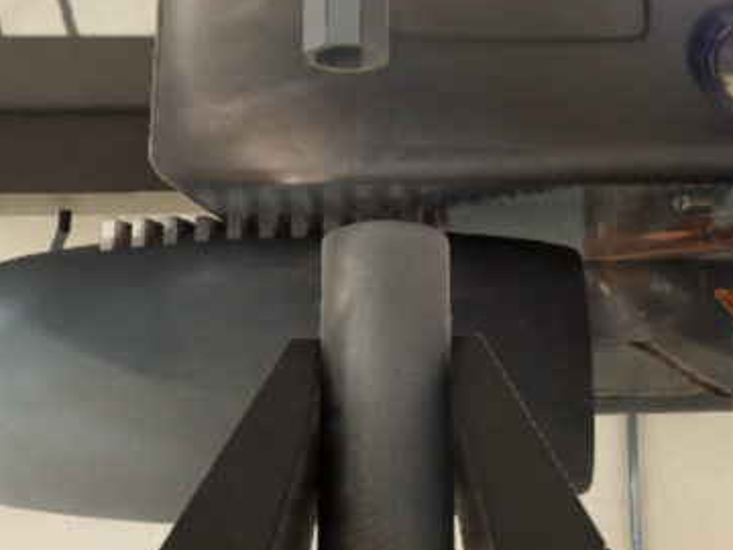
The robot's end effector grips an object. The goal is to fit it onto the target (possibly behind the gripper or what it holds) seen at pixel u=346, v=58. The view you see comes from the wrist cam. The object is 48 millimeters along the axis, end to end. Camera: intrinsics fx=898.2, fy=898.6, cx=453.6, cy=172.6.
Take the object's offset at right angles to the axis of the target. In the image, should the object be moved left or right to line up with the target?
Left
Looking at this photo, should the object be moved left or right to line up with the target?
It should be moved left.
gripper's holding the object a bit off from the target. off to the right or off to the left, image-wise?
to the right
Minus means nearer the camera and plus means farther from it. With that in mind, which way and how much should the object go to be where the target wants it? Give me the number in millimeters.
+3 mm
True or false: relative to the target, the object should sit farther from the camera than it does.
True
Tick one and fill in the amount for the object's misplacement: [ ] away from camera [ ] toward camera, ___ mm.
Toward camera, 3 mm
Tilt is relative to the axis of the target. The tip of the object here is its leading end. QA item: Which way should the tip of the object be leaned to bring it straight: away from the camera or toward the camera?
The tip should be leaned 12.6° toward the camera.
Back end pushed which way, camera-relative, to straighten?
Away from the camera.
